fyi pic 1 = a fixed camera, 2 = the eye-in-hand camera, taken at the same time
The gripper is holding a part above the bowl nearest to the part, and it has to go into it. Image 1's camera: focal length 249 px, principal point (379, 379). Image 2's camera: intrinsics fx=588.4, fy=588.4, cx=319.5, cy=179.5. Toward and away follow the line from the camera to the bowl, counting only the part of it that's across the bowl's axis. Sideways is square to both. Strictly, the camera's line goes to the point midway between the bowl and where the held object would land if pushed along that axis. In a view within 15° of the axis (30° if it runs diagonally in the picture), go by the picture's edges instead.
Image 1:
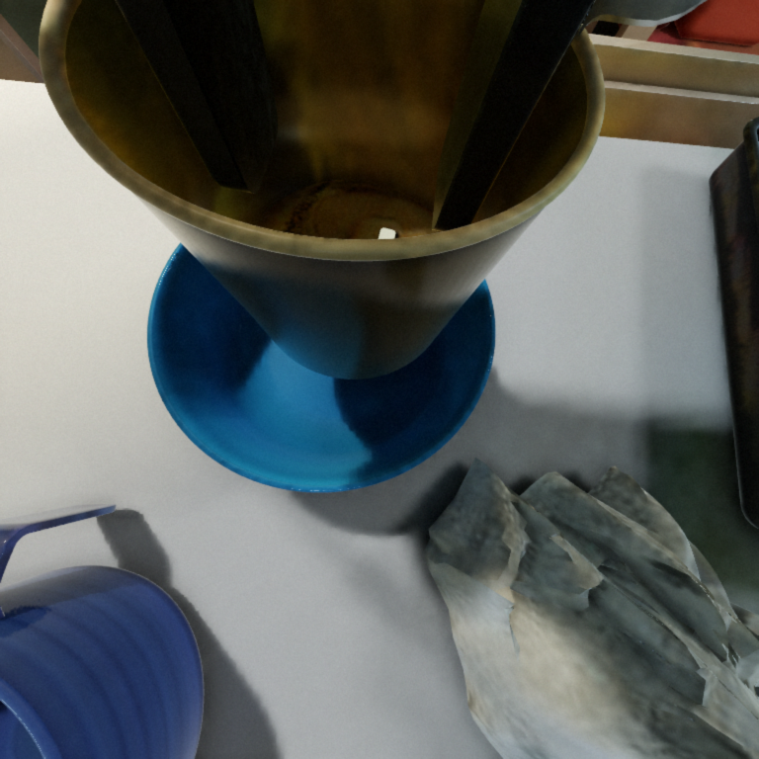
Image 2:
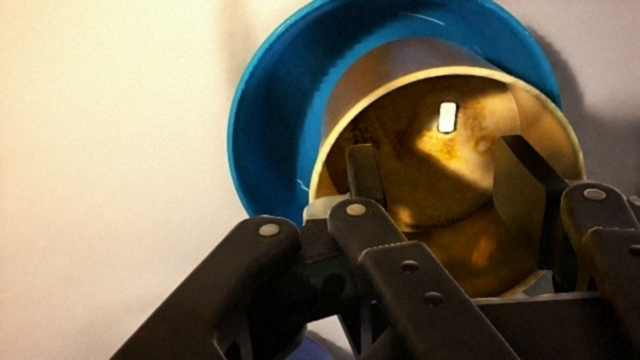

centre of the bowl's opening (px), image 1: (331, 308)
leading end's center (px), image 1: (354, 288)
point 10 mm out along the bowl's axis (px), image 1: (327, 292)
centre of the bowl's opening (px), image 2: (393, 152)
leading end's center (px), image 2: (414, 132)
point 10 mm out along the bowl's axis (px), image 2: (397, 164)
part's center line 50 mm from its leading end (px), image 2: (442, 197)
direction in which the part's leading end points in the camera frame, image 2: [0.00, -0.42, 0.91]
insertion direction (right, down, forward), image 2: [0.00, -0.45, 0.90]
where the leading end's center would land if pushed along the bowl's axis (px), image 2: (414, 130)
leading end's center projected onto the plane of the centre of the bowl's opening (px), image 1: (355, 291)

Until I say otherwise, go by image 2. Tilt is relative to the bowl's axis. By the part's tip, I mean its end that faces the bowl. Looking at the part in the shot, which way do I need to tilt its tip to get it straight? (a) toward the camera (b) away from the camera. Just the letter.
a

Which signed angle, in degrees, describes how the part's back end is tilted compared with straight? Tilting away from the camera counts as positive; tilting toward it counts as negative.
-1.5°

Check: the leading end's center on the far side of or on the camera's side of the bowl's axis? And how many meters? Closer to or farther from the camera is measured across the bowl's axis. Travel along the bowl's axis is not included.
camera's side, 0.006 m

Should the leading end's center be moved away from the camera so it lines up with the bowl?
yes

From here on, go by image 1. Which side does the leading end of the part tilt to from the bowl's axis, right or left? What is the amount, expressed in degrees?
left, 0.5 degrees

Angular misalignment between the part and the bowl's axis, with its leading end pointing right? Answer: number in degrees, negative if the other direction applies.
-0.5

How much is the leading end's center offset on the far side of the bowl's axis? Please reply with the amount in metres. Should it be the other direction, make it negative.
+0.006

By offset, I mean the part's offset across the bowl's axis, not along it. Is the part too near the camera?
No
